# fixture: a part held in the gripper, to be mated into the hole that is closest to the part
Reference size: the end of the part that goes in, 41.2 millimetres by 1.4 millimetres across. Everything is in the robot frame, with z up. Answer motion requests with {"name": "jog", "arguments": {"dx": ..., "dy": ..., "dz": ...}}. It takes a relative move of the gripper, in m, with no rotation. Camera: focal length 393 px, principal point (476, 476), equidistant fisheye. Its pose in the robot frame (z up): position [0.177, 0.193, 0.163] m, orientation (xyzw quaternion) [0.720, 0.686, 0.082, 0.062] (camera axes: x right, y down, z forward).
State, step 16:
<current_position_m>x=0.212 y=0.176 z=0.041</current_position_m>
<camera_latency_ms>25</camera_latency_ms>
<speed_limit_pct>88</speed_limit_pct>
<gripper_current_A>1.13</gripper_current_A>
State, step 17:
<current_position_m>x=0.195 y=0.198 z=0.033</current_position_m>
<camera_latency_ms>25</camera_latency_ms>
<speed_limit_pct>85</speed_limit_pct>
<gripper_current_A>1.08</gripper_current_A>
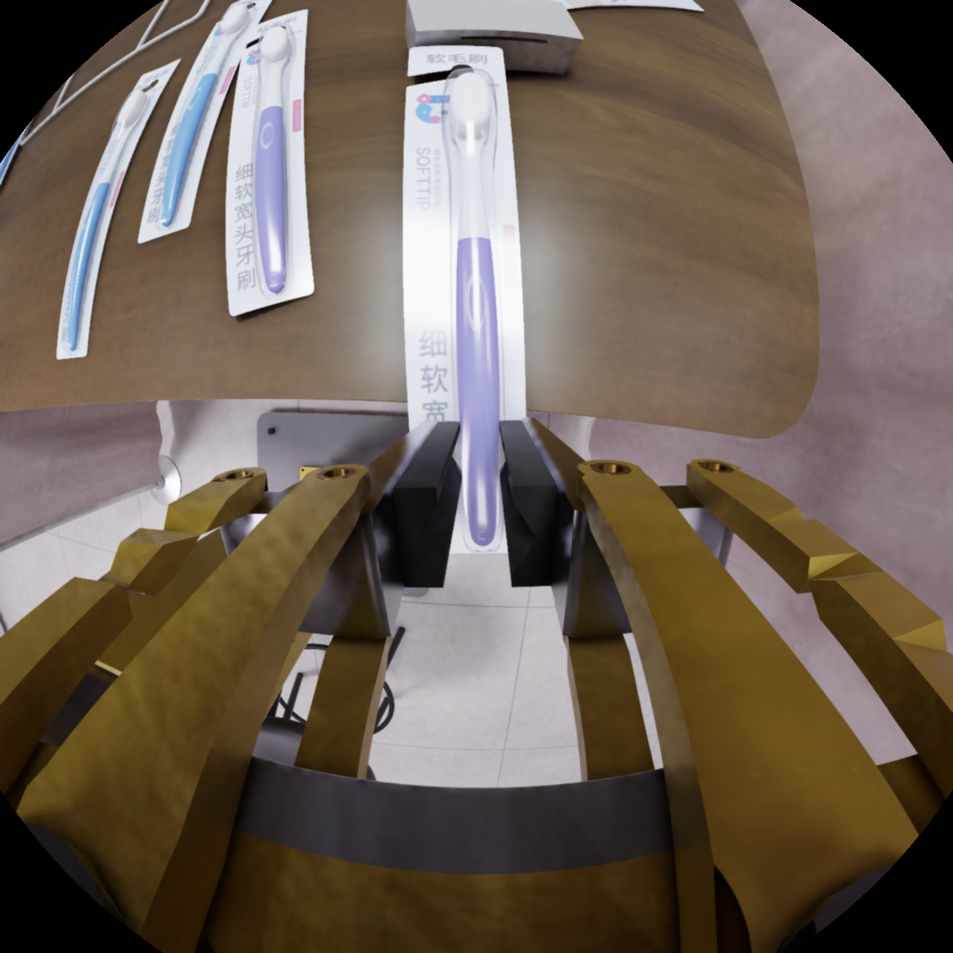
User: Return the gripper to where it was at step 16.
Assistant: {"name": "jog", "arguments": {"dx": 0.017, "dy": -0.022, "dz": 0.008}}
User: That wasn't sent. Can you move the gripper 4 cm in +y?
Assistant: {"name": "jog", "arguments": {"dx": 0.000, "dy": 0.040, "dz": 0.000}}
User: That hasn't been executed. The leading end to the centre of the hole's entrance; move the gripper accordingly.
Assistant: {"name": "jog", "arguments": {"dx": -0.007, "dy": 0.023, "dz": 0.000}}
